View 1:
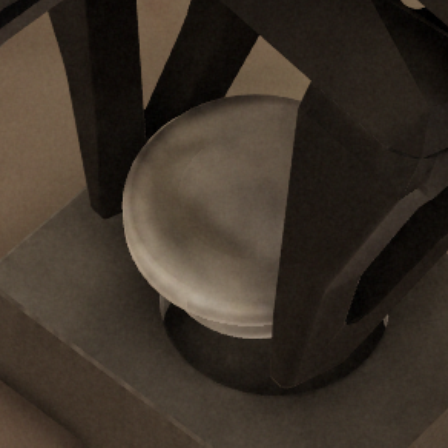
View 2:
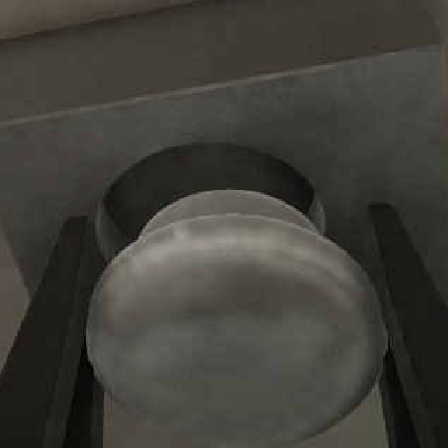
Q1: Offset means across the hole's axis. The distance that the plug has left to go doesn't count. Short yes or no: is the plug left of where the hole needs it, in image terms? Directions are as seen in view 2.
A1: No
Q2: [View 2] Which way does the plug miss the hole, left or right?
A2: right
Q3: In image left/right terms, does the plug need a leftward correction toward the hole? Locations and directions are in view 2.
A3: Yes
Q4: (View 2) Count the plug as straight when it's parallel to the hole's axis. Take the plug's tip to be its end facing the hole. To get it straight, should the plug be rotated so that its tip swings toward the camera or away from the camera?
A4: Toward the camera
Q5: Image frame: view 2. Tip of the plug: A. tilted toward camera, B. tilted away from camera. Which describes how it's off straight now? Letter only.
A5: B
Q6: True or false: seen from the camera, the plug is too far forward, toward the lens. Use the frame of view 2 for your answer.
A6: True
